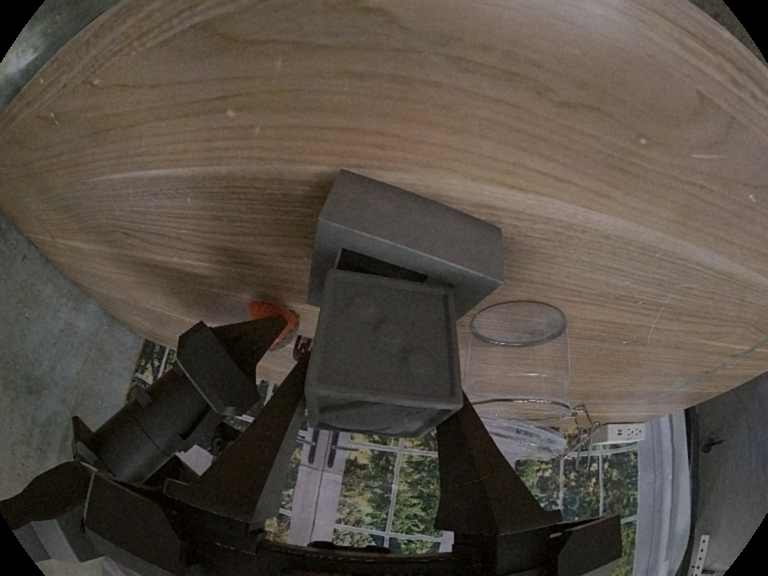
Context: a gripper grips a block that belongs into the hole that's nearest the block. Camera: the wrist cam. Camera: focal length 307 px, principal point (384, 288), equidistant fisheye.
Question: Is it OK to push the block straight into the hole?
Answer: Not yet. Swing the block's back end 7 deg left and 10 deg away from the camera, pivoting on its leading end. Turn it 6 deg clockwise, as seen from its back end. Shift the block 1.0 mm left and 2.5 mm away from the camera. Then slide it straight in.
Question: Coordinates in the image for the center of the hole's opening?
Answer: (382, 294)
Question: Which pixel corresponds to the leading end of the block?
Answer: (380, 313)
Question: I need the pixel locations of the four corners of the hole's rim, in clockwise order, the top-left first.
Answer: (339, 246), (456, 285), (413, 328), (325, 301)
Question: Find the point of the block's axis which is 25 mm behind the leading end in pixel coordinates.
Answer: (378, 358)
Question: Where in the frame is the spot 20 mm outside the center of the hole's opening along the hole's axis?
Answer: (375, 329)
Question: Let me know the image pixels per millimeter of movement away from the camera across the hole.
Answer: 1.0
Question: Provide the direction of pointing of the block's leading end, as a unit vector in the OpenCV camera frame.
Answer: [0.04, -0.76, 0.65]
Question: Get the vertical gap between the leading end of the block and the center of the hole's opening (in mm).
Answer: 12.1 mm
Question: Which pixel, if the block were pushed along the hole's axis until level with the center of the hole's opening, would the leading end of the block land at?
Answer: (385, 292)
